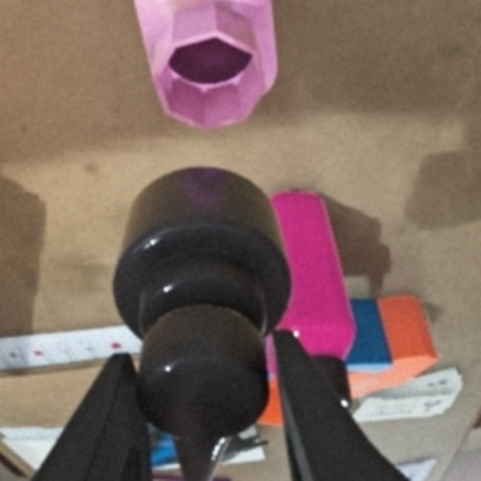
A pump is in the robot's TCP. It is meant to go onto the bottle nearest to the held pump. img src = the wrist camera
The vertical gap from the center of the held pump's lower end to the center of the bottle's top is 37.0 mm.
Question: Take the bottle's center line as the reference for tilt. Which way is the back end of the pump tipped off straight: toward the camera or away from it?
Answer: The back end is tipped toward the camera.
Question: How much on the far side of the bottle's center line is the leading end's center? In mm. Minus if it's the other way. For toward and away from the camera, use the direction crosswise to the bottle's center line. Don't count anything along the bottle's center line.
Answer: 17.9
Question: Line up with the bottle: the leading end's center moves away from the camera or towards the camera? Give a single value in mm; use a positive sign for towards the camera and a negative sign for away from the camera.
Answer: 17.9
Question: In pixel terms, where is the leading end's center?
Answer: (201, 237)
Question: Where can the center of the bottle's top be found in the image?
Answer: (210, 83)
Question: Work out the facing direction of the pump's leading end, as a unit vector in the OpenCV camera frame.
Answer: [0.04, -0.47, 0.88]
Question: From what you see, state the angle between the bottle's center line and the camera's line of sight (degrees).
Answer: 30°
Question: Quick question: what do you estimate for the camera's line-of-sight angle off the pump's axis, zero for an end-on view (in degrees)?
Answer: 32°
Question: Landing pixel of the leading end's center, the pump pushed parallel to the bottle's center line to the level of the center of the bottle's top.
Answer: (200, 139)
